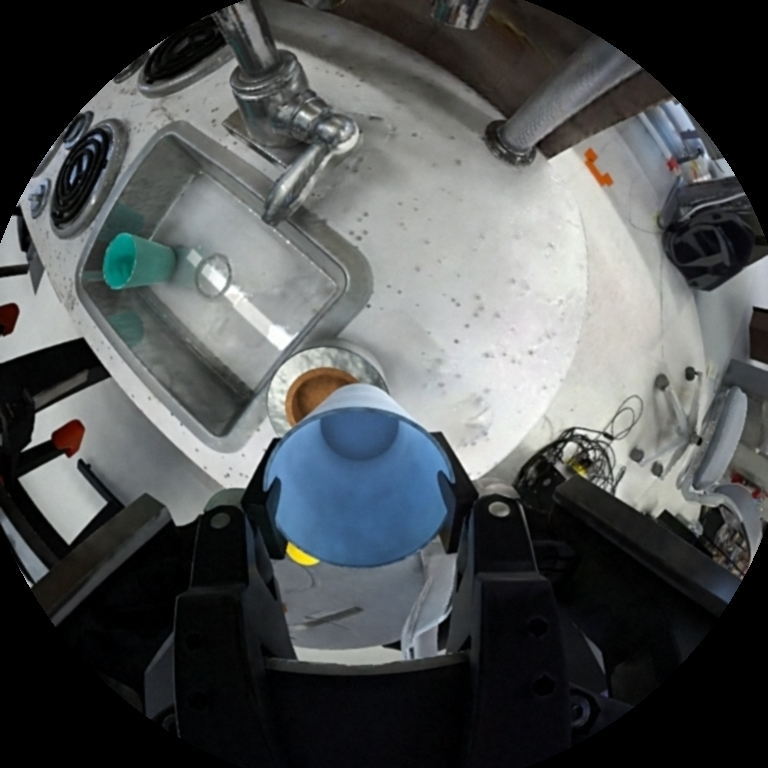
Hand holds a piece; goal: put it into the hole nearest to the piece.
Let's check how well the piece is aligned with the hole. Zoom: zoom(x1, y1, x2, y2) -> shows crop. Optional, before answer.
zoom(230, 320, 500, 590)
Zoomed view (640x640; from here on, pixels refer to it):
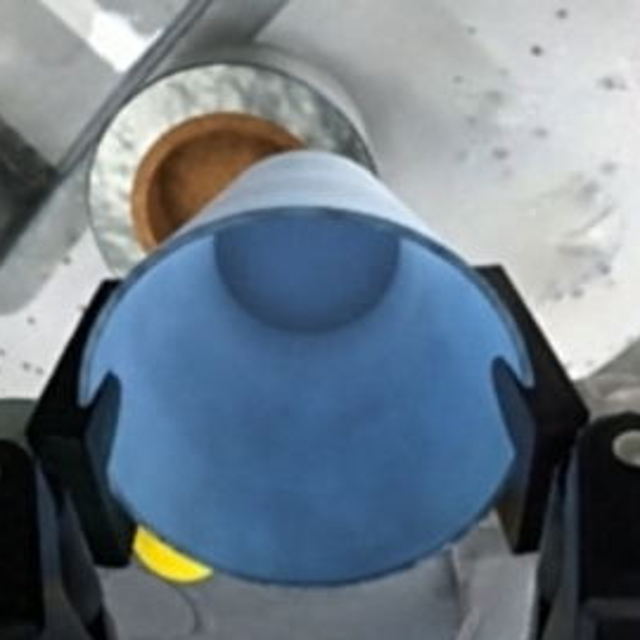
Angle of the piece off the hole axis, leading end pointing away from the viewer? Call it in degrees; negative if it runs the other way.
7.6
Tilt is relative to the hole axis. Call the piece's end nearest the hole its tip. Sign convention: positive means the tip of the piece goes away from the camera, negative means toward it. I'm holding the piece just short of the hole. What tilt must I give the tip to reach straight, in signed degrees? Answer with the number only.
-7.6
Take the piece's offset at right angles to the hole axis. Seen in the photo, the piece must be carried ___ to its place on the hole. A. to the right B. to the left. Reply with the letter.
B
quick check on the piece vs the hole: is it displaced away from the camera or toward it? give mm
toward the camera, 6.8 mm
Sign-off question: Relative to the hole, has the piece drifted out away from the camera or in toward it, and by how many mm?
In toward the camera, 6.8 mm
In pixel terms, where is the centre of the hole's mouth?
(230,212)
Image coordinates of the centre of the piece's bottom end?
(306,244)
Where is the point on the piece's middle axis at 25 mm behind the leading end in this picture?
(306,290)
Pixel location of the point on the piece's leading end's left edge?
(211,227)
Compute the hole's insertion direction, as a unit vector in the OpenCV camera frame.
[-0.07, -0.29, 0.96]
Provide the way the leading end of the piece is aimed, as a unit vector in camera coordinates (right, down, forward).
[-0.08, -0.16, 0.98]
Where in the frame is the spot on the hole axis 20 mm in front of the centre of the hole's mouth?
(219,248)
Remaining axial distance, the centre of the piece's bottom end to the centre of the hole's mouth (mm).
25.2 mm
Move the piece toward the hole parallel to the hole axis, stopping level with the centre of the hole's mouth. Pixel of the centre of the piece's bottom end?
(308,199)
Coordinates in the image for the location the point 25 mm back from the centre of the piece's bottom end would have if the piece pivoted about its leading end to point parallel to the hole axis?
(305,308)
